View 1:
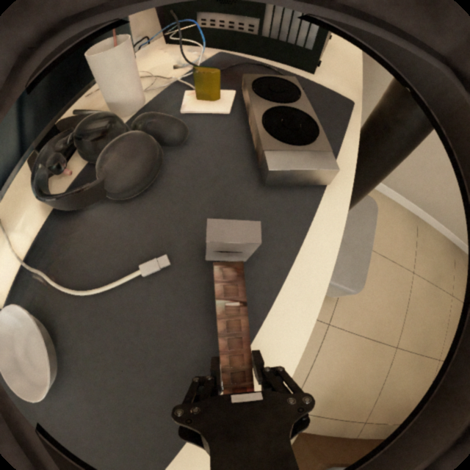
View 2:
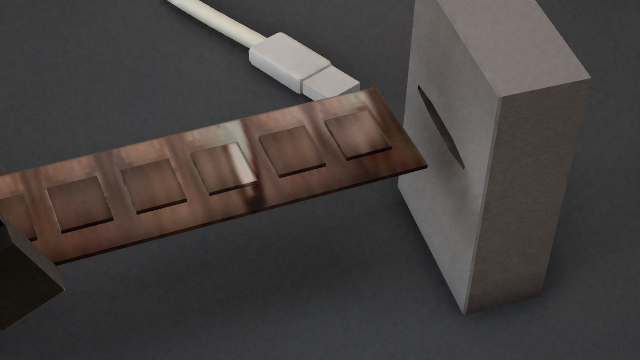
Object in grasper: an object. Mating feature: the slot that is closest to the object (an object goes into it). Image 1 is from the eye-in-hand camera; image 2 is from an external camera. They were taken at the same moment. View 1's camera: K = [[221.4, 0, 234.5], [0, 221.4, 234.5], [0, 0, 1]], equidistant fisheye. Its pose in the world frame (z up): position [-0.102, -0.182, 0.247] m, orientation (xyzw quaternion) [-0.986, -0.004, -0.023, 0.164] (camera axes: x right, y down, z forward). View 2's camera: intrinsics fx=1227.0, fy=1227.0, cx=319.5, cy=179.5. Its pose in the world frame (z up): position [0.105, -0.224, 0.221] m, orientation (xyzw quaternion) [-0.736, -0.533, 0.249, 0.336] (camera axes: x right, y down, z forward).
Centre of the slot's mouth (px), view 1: [228, 252]
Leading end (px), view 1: [228, 261]
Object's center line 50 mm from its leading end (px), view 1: [232, 316]
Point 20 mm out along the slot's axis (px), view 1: [228, 273]
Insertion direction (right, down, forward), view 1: [0.00, -0.95, 0.32]
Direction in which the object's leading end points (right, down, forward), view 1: [-0.08, -0.94, 0.34]
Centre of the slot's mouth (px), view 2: [440, 126]
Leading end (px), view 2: [401, 125]
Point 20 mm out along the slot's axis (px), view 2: [358, 143]
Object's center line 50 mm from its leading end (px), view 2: [191, 178]
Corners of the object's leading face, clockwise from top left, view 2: [376, 85], [428, 164], [427, 168], [375, 90]
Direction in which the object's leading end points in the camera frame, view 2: [0.92, -0.24, 0.30]
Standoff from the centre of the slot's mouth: 9.8 mm
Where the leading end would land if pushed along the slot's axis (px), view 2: [441, 117]
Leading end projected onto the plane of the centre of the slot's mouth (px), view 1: [228, 251]
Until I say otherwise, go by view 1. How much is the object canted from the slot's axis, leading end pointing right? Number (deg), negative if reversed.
-4
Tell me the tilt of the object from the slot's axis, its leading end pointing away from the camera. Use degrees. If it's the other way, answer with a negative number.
1
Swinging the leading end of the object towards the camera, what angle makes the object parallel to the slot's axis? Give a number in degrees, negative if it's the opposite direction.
1
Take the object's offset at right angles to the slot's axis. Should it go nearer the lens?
No
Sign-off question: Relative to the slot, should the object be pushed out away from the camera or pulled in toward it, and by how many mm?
Out away from the camera, 2.5 mm
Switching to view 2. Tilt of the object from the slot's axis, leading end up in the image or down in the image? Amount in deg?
Up, 2°
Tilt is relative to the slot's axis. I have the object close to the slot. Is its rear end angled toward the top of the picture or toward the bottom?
Bottom
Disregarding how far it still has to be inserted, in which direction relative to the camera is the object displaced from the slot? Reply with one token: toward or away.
toward
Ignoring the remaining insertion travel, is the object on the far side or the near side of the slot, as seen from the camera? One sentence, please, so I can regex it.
It is on the near side.
